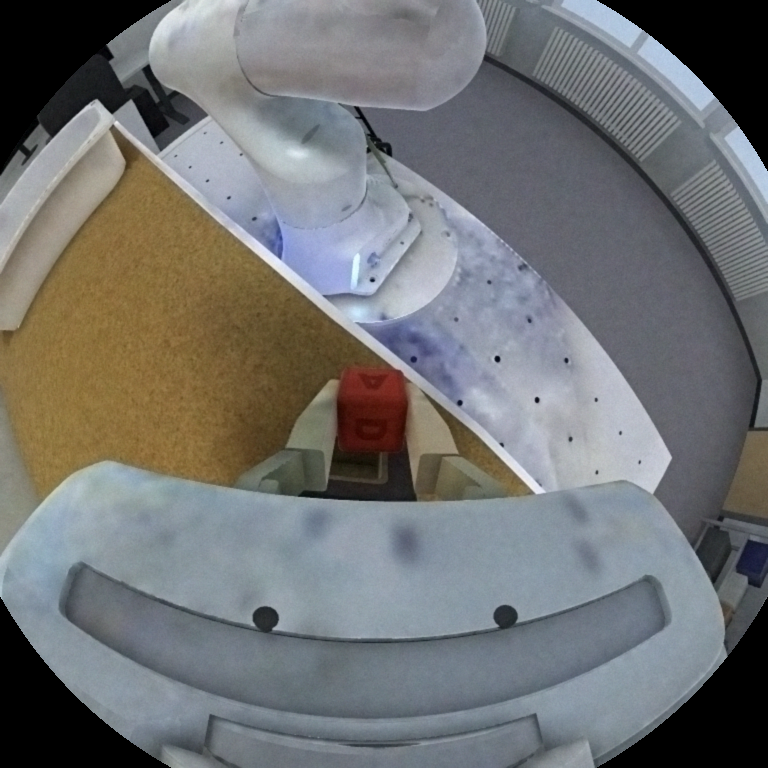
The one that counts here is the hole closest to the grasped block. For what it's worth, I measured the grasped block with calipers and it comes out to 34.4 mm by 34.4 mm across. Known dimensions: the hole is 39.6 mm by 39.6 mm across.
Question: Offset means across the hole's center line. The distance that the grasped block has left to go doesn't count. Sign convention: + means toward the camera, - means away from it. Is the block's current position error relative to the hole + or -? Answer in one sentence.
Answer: The error is -.
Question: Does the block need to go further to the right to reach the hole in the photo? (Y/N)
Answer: N
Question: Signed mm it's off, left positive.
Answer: -12.5 mm
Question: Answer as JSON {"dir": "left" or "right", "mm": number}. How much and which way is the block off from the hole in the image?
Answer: {"dir": "right", "mm": 12.5}
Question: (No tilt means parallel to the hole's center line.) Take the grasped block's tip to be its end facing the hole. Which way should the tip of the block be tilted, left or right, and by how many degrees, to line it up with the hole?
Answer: Left, 3 degrees
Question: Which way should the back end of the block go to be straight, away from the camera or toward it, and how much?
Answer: Away from the camera, 10 degrees.
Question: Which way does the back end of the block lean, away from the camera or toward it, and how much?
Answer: Toward the camera, 10 degrees.
